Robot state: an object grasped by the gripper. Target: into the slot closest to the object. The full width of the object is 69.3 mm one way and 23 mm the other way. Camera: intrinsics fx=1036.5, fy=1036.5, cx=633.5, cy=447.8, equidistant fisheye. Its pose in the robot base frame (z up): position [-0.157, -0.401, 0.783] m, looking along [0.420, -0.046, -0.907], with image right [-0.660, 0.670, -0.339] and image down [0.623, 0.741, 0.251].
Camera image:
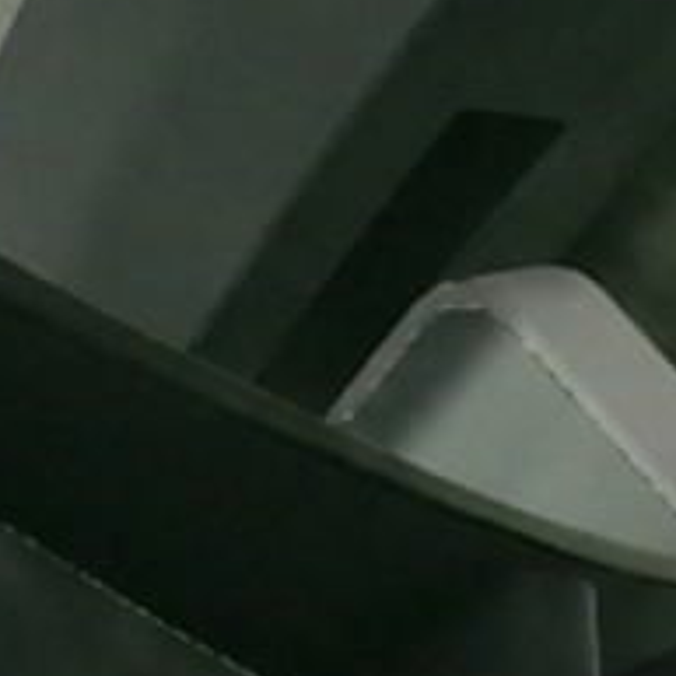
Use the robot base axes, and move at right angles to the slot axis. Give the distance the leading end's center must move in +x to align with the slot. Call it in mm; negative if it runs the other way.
-14.3
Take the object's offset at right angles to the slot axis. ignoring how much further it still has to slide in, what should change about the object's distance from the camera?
make it closer
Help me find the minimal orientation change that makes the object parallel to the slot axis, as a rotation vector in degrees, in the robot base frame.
[-1, 0, 0]
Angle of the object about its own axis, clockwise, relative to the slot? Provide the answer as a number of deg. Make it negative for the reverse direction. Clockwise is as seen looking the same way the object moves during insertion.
0
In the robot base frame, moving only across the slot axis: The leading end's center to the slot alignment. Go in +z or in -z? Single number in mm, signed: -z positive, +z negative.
-14.4
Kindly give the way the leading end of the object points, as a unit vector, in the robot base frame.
[0.01, -1.00, -0.01]
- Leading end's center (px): (350, 430)
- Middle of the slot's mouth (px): (325, 358)
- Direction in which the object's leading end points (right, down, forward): [-0.67, -0.74, 0.06]
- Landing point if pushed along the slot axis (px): (334, 412)
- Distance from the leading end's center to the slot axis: 20.3 mm
